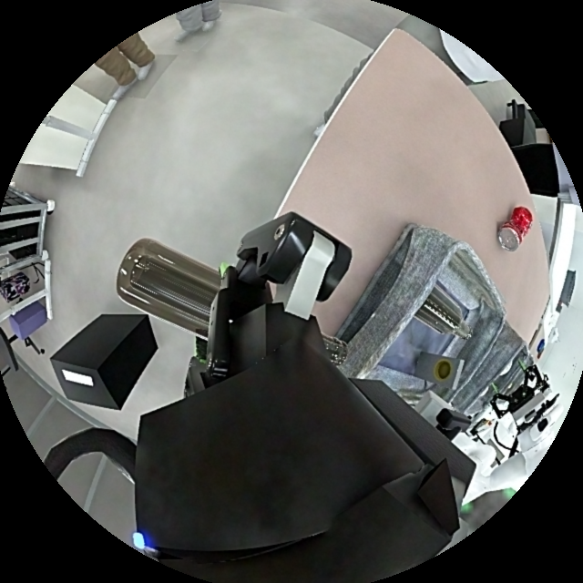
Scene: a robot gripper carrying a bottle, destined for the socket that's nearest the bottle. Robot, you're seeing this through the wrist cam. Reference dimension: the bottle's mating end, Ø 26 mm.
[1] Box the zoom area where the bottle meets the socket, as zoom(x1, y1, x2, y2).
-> zoom(290, 270, 460, 440)
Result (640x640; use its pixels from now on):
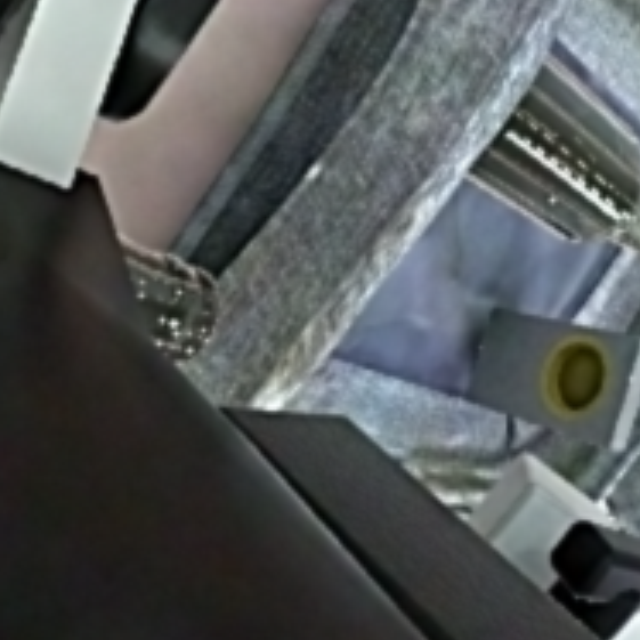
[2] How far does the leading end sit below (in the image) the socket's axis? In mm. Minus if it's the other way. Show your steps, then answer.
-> Leading end at (188, 317), socket at (575, 376)
Gap along the axis ≈ 199.8 mm
Pushed straight in, it lands at (571, 394)
Its miss has a component of 17.7 px toward the bottom of the picture
Scale that way ≈ 2.45 px/mm
Offset = 17.7 / 2.45 = 7.2 mm
Answer: 7.2
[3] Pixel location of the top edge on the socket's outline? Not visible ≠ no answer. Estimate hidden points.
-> (582, 342)
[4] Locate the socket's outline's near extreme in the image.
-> (603, 381)
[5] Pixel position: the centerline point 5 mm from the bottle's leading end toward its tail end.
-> (173, 312)
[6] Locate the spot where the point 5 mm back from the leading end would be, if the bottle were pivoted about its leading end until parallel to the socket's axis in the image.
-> (172, 313)
